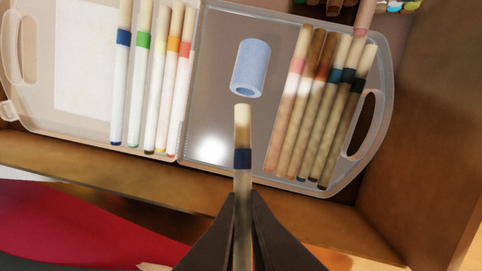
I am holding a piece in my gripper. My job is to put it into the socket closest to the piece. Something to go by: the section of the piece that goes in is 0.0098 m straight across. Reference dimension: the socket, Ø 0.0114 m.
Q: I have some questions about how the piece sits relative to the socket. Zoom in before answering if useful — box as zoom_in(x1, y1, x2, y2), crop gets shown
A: zoom_in(180, 80, 280, 180)
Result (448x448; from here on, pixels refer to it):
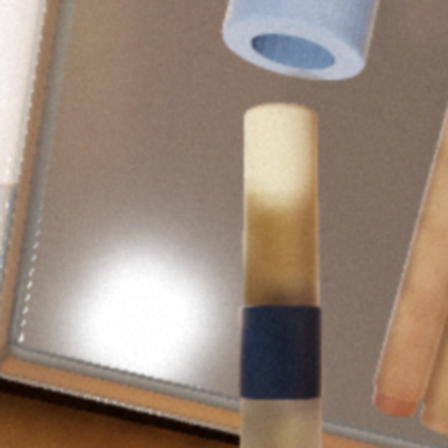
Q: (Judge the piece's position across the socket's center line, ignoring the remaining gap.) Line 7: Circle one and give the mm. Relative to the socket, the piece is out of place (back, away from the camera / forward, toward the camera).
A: Back, away from the camera, 3 mm
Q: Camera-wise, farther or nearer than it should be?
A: Farther
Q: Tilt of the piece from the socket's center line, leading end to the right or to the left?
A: left
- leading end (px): x=280, y=110
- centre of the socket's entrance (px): x=292, y=52
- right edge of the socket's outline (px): x=335, y=62
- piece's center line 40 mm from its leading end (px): x=281, y=412
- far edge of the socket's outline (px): x=289, y=66
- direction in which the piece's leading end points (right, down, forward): [0.00, -1.00, 0.10]
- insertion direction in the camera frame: [0.22, -0.97, 0.13]
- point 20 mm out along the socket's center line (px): x=259, y=197
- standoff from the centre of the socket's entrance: 7 mm
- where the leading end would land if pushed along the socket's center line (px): x=292, y=59
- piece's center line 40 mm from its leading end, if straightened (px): x=212, y=405
